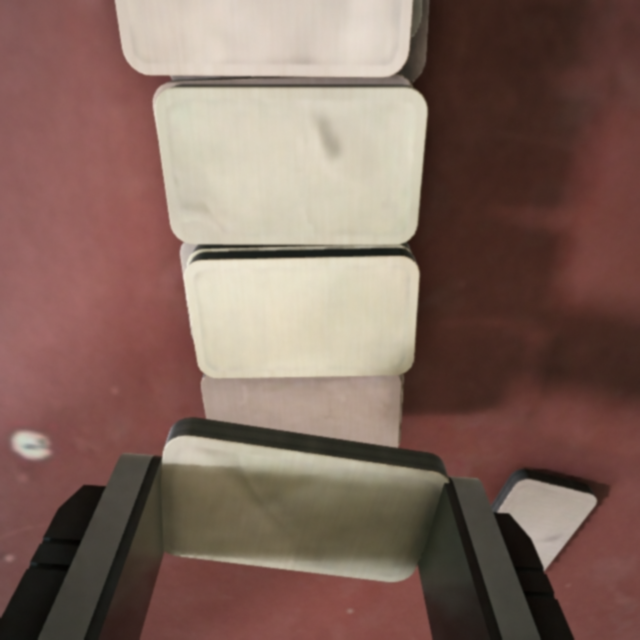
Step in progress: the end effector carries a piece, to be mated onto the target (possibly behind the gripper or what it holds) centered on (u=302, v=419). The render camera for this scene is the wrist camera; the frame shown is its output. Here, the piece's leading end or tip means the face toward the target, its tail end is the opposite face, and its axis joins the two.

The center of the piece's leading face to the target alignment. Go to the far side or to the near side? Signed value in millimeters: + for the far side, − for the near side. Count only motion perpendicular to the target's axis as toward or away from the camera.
11.4
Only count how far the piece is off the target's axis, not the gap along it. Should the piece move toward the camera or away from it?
away
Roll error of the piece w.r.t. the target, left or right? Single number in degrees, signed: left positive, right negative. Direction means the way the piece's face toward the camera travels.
-14
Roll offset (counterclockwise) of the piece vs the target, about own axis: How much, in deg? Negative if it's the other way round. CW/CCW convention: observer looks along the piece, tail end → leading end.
-14
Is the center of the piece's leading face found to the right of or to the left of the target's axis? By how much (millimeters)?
0.3 mm right
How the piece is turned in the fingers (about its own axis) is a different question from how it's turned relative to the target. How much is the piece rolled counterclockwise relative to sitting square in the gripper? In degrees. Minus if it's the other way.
-6
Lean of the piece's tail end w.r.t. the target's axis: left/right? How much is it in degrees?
1° right
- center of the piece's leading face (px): (299, 494)
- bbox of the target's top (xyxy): [197, 367, 403, 464]
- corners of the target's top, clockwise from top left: (197, 371), (403, 367), (398, 461), (212, 464)
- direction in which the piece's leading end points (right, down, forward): [-0.01, -0.49, 0.87]
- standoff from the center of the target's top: 35.2 mm
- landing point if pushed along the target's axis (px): (306, 380)
